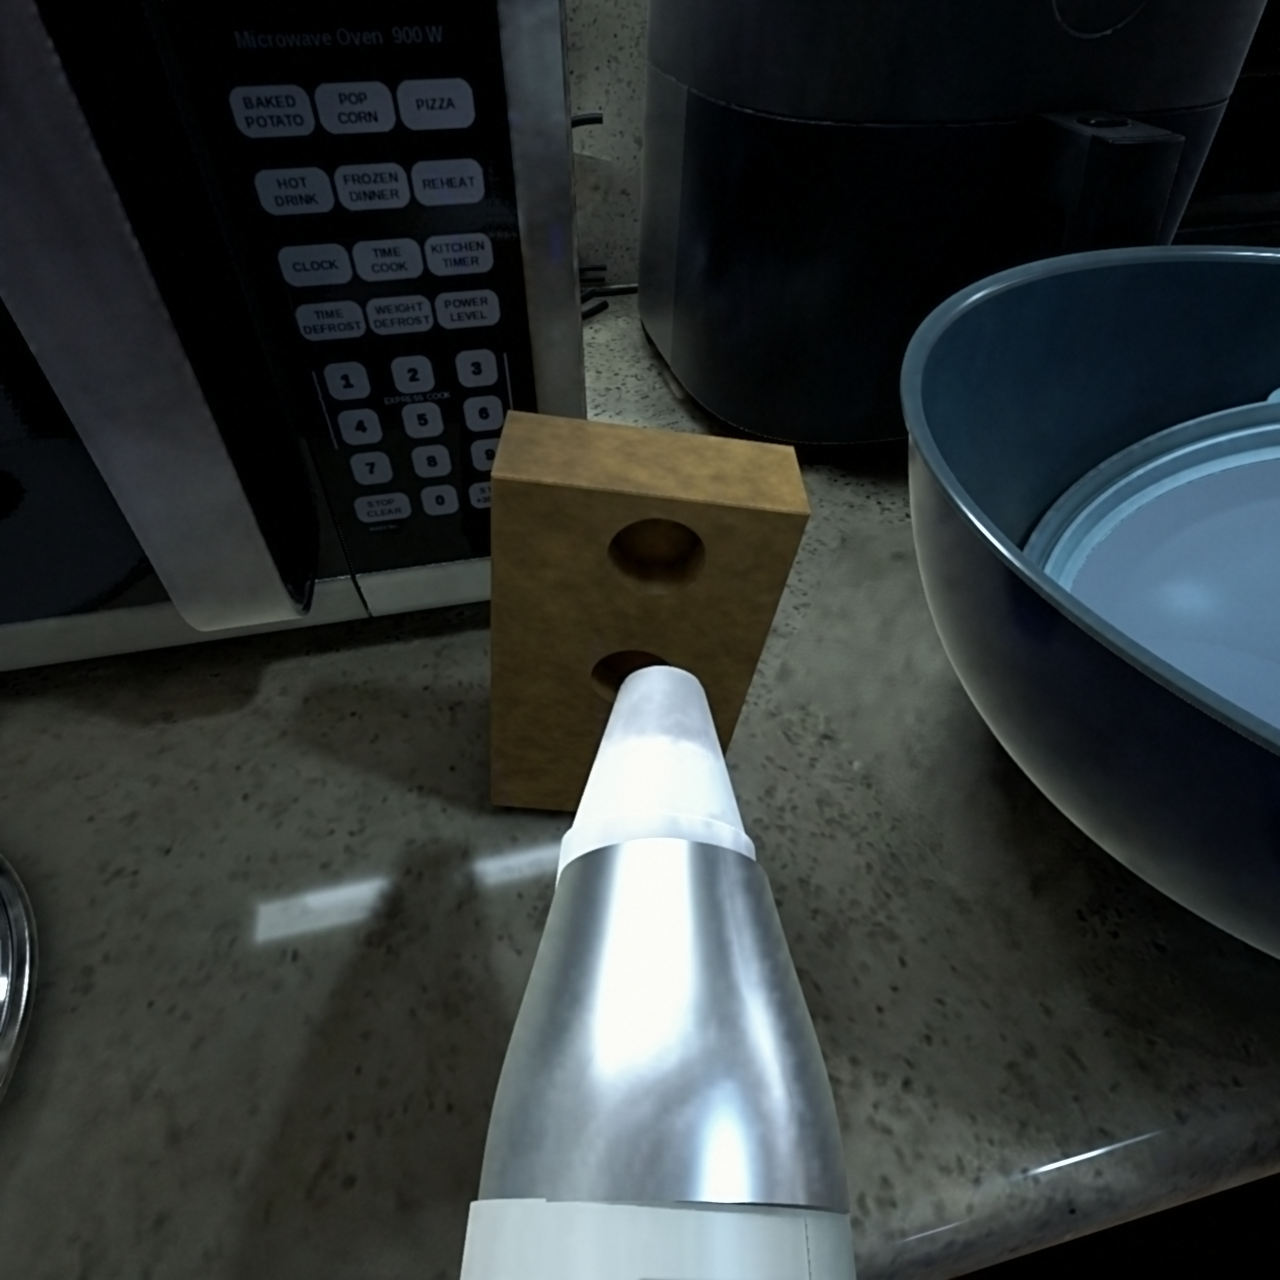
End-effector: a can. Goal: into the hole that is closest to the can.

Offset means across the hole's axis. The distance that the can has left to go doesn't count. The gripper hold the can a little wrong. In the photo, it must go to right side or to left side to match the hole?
Left side

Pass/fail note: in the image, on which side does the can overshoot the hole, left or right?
Right

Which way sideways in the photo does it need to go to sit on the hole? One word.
left

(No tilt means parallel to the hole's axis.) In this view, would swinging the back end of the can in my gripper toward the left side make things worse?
Yes

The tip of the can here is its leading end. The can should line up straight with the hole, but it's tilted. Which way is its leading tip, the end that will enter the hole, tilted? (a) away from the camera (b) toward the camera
b

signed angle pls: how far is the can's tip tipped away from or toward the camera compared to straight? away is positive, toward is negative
-6.8°

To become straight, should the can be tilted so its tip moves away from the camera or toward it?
It should be tilted so its tip moves away from the camera.

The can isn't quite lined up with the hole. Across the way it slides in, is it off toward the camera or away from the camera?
away

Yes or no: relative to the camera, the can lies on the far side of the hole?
Yes

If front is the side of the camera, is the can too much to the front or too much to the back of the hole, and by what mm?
Too much to the back, 11 mm.
